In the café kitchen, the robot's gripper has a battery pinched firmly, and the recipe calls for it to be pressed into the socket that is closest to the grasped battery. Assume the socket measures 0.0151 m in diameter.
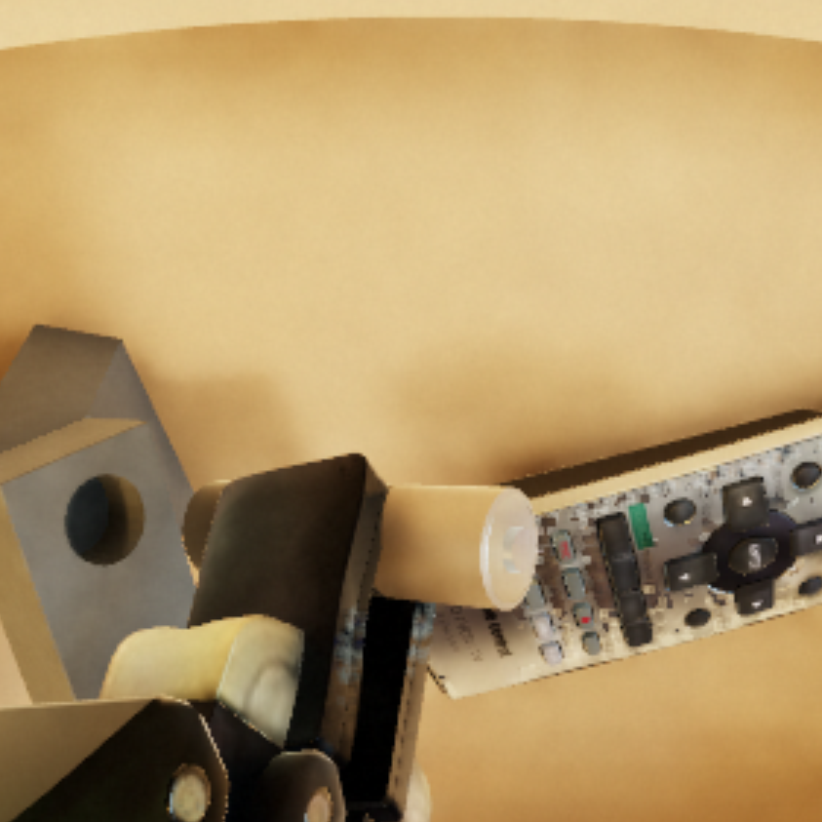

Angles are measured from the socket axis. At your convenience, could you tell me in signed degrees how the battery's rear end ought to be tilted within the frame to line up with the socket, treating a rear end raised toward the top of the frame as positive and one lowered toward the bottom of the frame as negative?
-5°
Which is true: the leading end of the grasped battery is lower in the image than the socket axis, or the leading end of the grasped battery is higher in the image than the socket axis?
higher
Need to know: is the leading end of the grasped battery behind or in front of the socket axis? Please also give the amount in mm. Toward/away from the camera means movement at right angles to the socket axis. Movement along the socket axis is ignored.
behind, 3.3 mm
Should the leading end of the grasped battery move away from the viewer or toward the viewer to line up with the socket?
toward
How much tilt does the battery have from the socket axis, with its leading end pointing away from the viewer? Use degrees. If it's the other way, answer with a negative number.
-8
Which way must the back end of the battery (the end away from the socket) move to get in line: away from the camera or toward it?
Toward it
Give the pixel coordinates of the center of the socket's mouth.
(106, 519)
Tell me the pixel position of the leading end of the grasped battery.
(216, 529)
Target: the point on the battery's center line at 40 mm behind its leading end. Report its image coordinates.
(454, 545)
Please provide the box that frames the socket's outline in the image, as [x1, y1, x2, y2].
[64, 474, 145, 566]
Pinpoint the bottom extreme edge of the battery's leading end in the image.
(209, 577)
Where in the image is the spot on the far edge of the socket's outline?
(144, 527)
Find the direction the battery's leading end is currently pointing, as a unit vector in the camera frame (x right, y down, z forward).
[-0.73, -0.05, 0.68]
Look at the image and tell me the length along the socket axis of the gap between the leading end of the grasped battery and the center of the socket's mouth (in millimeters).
25.9 mm
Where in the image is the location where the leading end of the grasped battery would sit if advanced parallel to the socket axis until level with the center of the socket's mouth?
(124, 511)
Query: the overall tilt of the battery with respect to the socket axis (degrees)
9°
